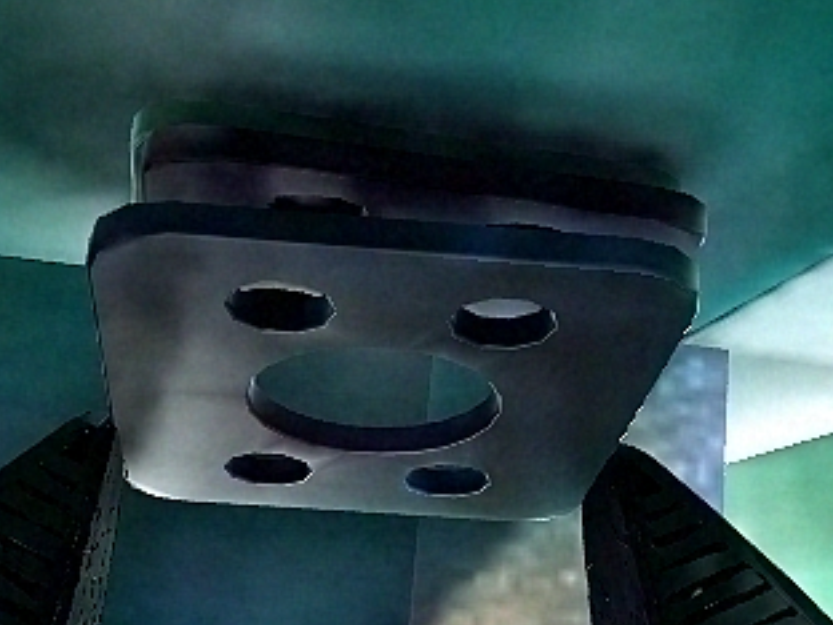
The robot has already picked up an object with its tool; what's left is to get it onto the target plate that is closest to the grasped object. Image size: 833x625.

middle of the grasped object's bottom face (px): (374, 377)
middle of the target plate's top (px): (390, 272)
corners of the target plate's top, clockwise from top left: (135, 146), (736, 229), (556, 354), (141, 302)
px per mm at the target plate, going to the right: 9.6
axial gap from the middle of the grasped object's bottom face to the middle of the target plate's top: 12.6 mm
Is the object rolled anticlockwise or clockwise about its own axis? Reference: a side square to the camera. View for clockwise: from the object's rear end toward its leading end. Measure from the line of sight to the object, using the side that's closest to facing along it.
clockwise
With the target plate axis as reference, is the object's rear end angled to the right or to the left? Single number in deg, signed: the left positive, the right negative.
-3
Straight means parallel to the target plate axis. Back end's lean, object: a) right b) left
a
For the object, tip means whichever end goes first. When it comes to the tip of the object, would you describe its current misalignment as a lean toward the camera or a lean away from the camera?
Away
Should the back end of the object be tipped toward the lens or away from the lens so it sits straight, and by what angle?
Away from the lens, 15°
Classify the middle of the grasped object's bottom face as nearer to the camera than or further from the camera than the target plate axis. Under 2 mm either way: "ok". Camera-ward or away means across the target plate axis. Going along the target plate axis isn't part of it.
nearer
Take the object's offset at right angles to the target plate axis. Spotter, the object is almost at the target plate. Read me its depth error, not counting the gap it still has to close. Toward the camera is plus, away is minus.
+7.1 mm
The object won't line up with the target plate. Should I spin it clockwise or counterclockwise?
Spin it 4° clockwise.
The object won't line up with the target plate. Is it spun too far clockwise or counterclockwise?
It's spun 4° too far counterclockwise.
